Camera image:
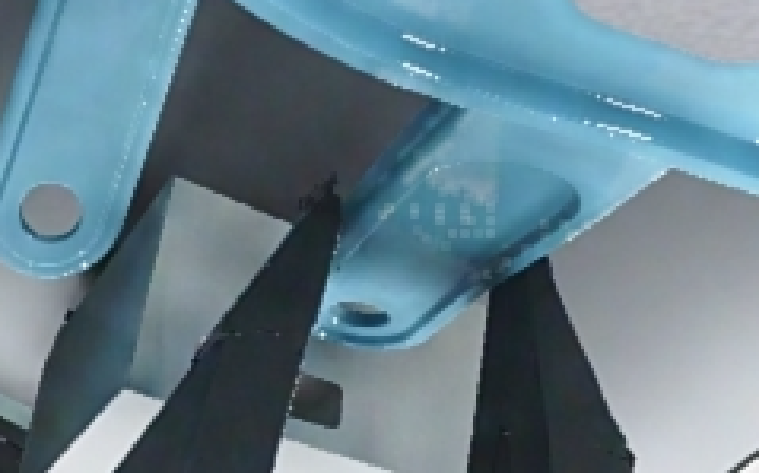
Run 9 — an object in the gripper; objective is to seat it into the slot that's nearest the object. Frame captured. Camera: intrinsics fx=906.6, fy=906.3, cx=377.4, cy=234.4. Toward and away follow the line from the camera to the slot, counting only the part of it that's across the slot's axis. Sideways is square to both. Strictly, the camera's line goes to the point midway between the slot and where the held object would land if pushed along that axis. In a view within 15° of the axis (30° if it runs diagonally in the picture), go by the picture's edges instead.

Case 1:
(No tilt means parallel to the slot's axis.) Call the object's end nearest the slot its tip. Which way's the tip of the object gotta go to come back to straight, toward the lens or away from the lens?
Toward
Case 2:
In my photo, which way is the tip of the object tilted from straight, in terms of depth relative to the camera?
Away from the camera
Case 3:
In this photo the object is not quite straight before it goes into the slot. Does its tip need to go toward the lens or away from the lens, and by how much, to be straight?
Toward the lens, 18°
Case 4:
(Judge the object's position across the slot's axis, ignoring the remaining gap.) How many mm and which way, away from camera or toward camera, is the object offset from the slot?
18.4 mm away from the camera.
